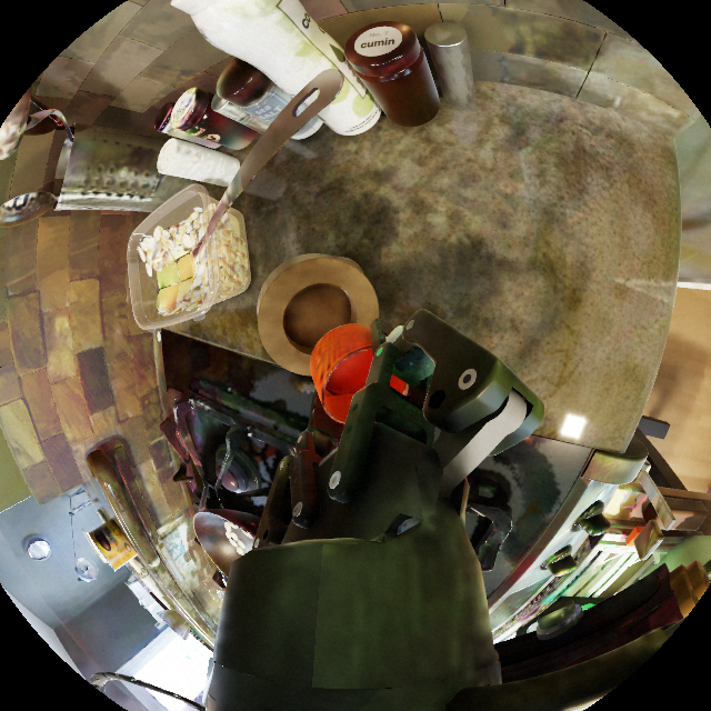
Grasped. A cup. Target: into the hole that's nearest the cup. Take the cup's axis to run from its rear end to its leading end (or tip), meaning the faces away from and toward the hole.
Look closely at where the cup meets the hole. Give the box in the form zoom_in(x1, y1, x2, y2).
zoom_in(230, 250, 440, 460)
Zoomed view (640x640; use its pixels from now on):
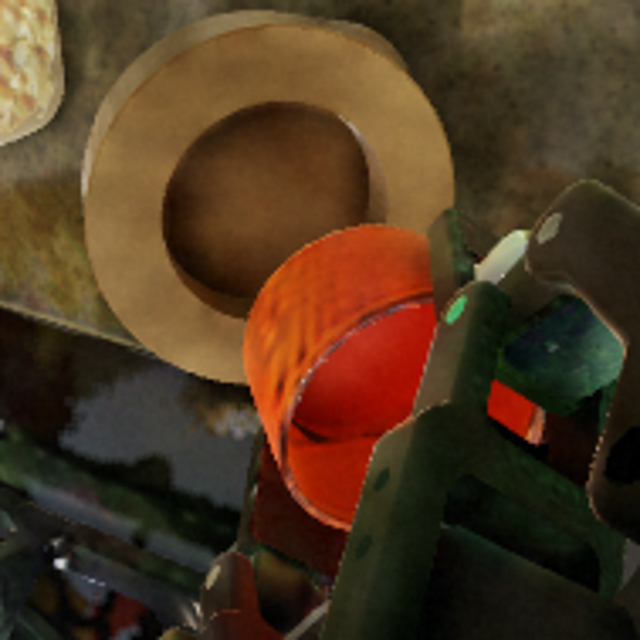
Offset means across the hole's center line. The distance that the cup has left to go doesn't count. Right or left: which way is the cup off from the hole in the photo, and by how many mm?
Right, 11 mm
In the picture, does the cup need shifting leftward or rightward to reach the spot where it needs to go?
It needs shifting leftward.
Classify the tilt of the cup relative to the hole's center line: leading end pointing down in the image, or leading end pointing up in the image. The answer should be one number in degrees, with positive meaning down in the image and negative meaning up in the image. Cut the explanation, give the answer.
-4
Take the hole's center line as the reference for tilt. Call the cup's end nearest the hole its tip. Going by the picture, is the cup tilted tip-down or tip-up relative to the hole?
tip-up
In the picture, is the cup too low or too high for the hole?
It's too low in the picture.
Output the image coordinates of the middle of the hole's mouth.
[278, 216]
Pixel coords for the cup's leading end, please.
[357, 331]
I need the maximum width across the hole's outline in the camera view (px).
233 px
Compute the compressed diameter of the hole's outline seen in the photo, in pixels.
213 px
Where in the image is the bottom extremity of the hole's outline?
[283, 321]
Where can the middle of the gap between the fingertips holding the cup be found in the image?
[389, 340]
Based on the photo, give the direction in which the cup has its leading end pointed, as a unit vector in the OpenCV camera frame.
[-0.36, -0.48, 0.80]
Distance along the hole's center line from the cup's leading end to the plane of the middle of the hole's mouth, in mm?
25 mm
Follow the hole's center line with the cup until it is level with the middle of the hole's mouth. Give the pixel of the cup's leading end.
[325, 286]
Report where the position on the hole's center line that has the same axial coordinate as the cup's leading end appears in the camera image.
[305, 254]
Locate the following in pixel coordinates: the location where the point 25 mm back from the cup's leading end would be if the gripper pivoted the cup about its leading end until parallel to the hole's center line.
[397, 388]
